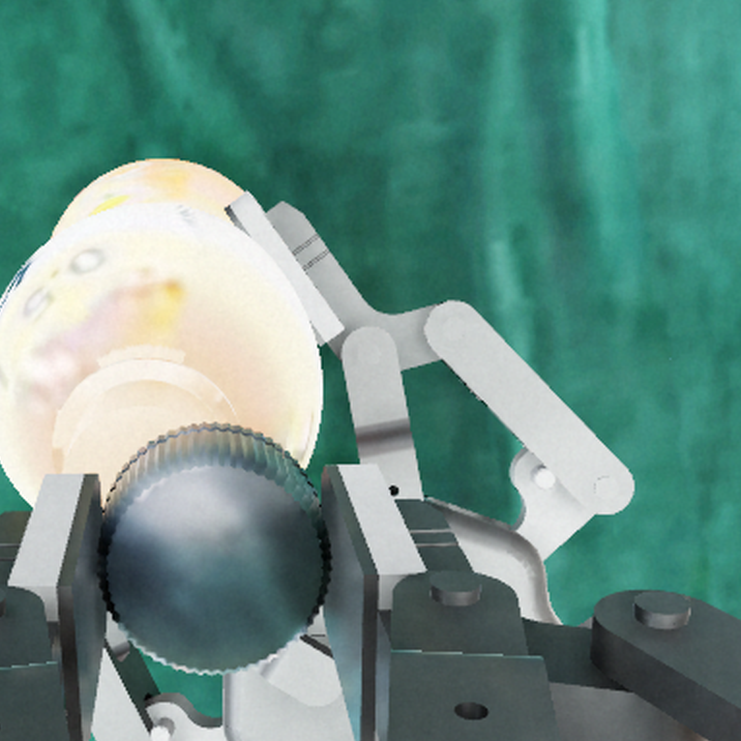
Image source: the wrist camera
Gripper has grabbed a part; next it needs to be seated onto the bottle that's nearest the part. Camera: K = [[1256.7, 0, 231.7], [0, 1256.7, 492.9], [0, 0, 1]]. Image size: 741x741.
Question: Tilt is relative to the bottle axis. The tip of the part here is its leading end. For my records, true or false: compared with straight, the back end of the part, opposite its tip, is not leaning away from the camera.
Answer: True
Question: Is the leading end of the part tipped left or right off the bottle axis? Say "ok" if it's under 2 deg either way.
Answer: ok
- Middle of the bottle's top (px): x=145, y=486
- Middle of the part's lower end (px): x=212, y=529
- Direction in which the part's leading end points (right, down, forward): [-0.04, -0.27, 0.96]
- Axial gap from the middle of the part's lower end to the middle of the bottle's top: 18.3 mm
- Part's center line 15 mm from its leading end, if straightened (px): x=214, y=573
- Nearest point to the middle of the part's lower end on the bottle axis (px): x=141, y=531
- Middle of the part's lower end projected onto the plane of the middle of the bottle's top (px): x=209, y=485
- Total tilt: 4 deg
